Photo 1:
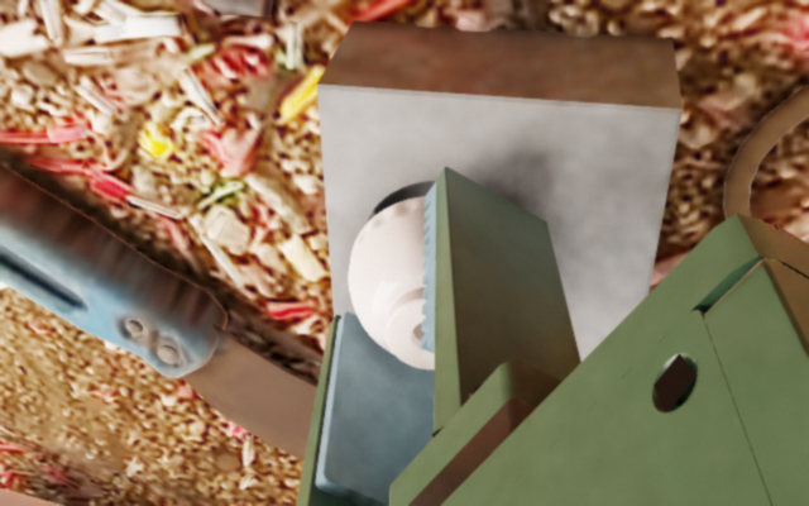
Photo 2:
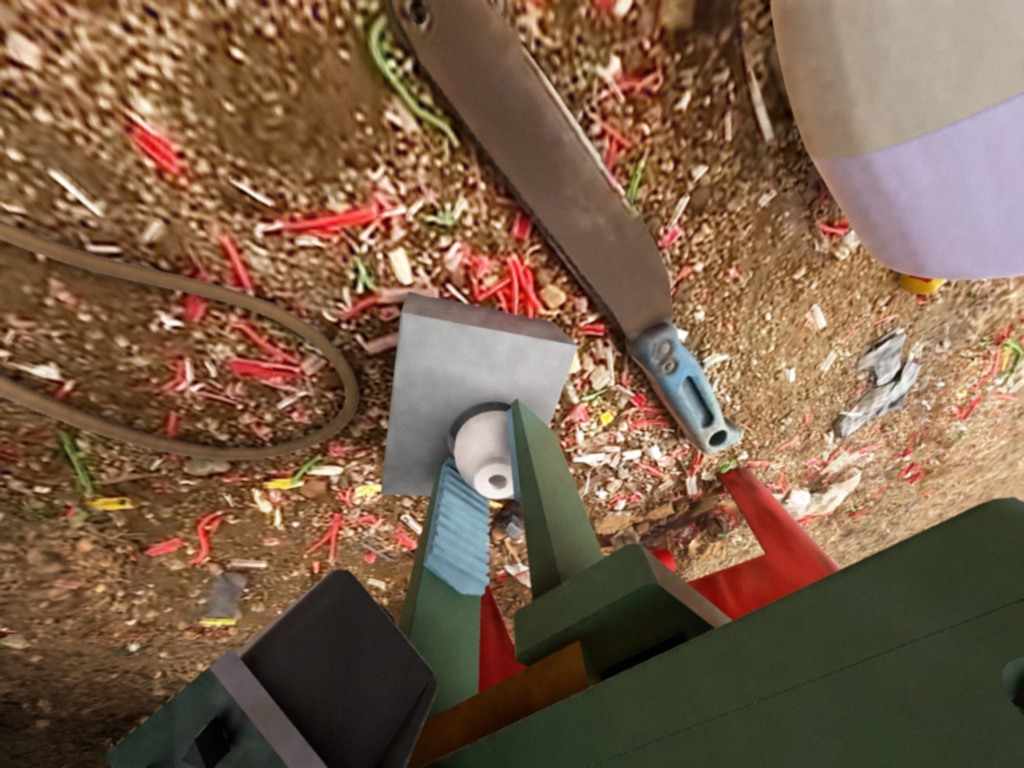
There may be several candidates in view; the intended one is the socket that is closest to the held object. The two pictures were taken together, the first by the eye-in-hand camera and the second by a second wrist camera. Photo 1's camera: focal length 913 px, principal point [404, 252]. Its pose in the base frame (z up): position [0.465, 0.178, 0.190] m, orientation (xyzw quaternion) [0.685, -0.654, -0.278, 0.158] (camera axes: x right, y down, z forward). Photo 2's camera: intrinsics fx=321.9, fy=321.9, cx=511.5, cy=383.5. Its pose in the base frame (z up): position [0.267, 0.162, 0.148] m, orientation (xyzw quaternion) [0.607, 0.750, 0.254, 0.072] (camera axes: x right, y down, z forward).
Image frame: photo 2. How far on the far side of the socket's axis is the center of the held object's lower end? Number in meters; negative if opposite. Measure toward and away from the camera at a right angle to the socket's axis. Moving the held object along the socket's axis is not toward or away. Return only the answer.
+0.0010

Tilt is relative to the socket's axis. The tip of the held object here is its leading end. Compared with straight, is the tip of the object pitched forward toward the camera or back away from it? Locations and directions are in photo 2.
The tip is pitched back away from the camera.

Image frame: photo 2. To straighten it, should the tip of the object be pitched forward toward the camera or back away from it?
The tip should be pitched forward toward the camera.
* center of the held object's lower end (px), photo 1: [433, 266]
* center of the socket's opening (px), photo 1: [446, 255]
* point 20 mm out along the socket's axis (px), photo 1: [432, 314]
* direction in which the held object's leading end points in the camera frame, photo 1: [0.04, -0.57, 0.82]
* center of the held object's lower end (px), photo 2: [495, 444]
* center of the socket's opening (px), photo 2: [489, 437]
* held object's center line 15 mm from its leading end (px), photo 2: [496, 468]
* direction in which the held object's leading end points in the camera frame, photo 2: [-0.07, -0.46, 0.89]
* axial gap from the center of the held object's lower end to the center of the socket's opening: 0.0045 m
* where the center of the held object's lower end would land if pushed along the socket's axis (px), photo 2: [494, 437]
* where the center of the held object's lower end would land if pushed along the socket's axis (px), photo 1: [436, 253]
